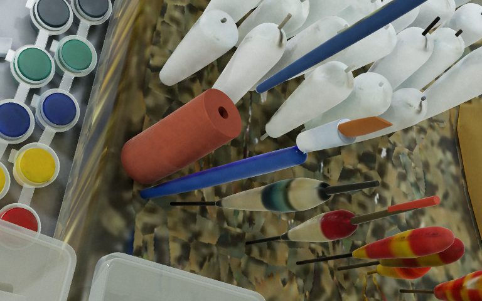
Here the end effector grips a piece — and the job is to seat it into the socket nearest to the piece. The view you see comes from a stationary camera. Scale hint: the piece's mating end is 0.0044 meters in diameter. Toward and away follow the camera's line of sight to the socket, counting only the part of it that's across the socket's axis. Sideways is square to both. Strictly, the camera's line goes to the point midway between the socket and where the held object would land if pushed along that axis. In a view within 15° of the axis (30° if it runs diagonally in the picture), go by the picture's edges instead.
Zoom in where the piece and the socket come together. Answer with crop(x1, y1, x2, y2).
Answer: crop(190, 10, 330, 150)
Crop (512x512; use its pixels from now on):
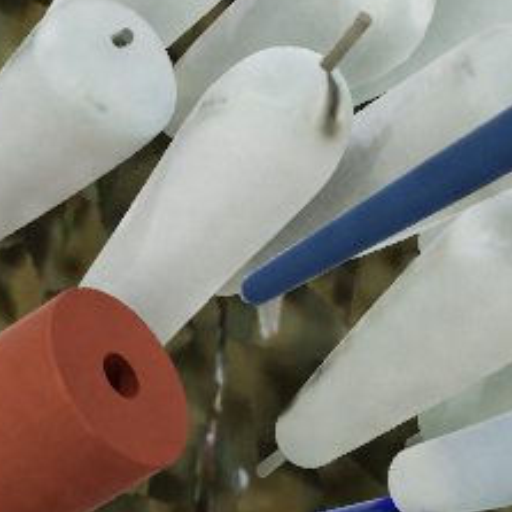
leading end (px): (244, 296)
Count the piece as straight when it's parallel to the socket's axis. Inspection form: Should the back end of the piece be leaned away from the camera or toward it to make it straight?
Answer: The back end should be leaned 5° away from the camera.
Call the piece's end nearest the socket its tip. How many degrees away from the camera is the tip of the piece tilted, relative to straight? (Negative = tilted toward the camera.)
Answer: 5°
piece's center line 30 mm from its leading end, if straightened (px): (484, 146)
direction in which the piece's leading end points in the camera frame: [-0.70, 0.38, 0.61]
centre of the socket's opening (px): (121, 375)
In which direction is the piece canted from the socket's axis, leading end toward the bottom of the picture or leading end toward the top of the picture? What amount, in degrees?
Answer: up, 1°
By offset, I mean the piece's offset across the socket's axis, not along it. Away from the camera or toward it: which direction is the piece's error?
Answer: Toward the camera.
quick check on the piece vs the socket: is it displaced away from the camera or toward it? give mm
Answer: toward the camera, 2.5 mm
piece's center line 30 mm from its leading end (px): (475, 157)
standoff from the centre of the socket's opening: 18.6 mm
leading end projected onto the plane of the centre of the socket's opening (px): (109, 380)
